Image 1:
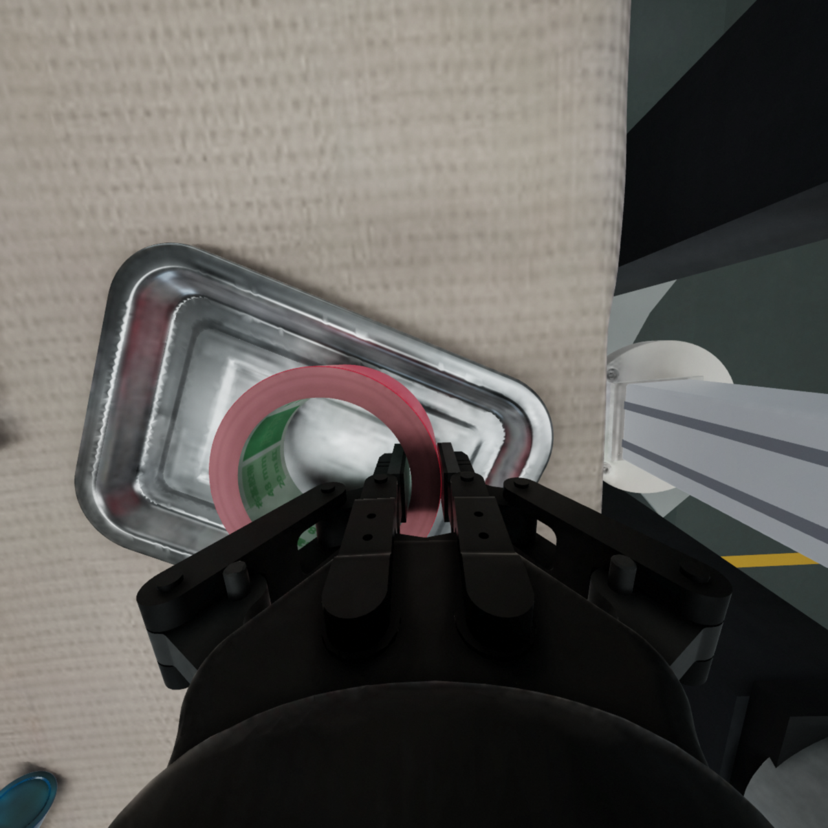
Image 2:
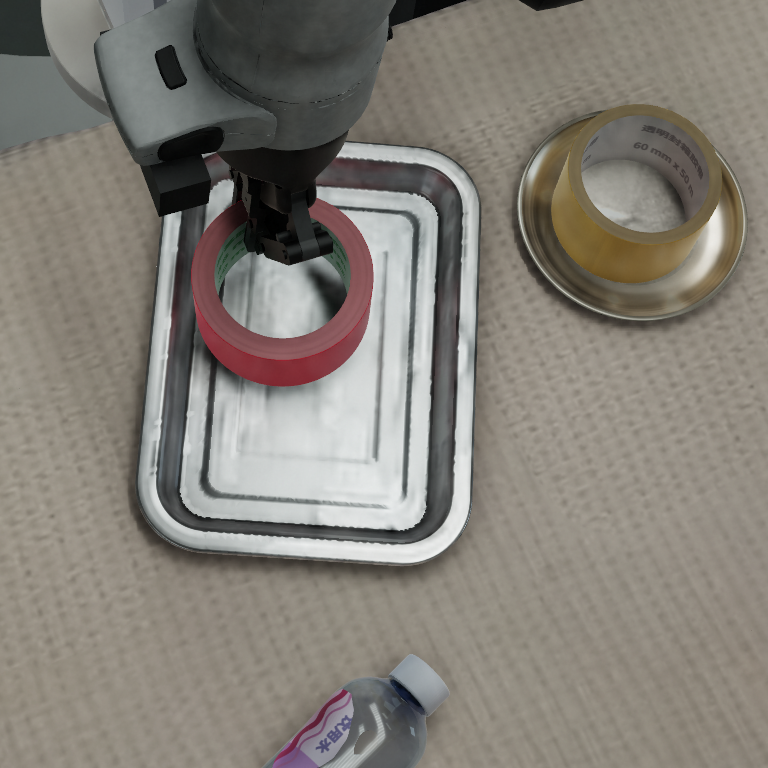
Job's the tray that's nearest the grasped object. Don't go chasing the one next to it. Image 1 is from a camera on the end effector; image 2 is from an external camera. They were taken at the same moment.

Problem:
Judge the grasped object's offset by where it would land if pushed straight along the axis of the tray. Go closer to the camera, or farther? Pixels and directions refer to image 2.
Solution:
Closer.

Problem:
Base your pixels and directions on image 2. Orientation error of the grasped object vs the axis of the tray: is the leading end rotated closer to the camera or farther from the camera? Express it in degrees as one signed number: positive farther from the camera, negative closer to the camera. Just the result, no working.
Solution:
1

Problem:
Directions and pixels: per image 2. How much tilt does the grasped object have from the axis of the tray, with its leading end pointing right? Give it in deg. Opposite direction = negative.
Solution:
2

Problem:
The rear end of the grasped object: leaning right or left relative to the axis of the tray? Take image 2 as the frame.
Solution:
Left
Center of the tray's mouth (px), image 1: (308, 469)
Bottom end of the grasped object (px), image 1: (348, 453)
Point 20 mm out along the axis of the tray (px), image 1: (295, 483)
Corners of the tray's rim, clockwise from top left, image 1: (139, 249), (550, 416), (437, 639), (86, 518)
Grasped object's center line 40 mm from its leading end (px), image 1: (328, 479)
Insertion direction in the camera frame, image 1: [0.01, -0.20, 0.98]
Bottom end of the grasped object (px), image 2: (283, 304)
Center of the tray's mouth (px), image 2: (314, 339)
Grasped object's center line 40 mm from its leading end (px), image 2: (282, 278)
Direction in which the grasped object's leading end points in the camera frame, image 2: [-0.05, 0.32, 0.95]
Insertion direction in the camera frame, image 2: [-0.08, 0.34, 0.94]
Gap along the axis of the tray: 0.3 cm
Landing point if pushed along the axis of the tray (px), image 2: (282, 305)
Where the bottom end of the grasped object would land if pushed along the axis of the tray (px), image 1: (349, 451)
